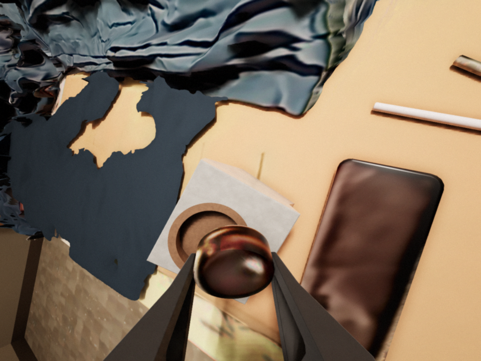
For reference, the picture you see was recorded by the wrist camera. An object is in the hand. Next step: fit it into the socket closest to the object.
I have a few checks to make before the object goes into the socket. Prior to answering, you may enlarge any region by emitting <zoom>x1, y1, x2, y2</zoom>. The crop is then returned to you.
<zoom>110, 141, 330, 361</zoom>
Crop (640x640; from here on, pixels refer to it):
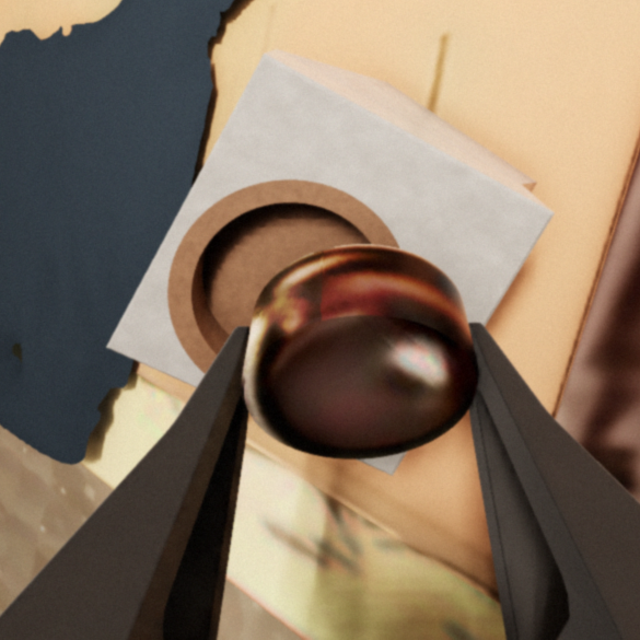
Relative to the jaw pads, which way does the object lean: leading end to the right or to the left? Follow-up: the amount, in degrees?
0 deg
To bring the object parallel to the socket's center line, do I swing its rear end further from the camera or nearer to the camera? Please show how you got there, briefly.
Leading end at (359, 321)
20 mm back along its center line: (361, 394)
If it were straight, that would be at (362, 368)
The difference has a component of 29.6 px further from the camera
At about 4.12 px/mm, that's 29.6 / 4.12 = 7.2 mm
Its rear end leans asin(7.2 / 20) = 21° that way, so its leading end points nearer to the camera
Answer: Nearer
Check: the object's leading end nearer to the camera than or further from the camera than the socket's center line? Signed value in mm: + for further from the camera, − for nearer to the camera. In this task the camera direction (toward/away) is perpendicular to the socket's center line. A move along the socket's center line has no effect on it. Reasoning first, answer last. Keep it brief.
Leading end at (359, 321), socket at (290, 295)
Gap along the axis ≈ 16.3 mm
Pushed straight in, it lands at (357, 291)
Its miss has a component of 6.4 px nearer to the camera
Scale that way ≈ 3.31 px/mm
Offset = 6.4 / 3.31 = 1.9 mm
Answer: -1.9
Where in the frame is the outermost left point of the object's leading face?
(253, 319)
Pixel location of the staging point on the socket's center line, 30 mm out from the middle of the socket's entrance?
(278, 357)
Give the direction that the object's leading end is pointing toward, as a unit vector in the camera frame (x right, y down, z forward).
[-0.05, -0.50, 0.87]
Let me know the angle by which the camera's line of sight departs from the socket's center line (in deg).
27
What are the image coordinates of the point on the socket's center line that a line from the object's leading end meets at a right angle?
(284, 326)
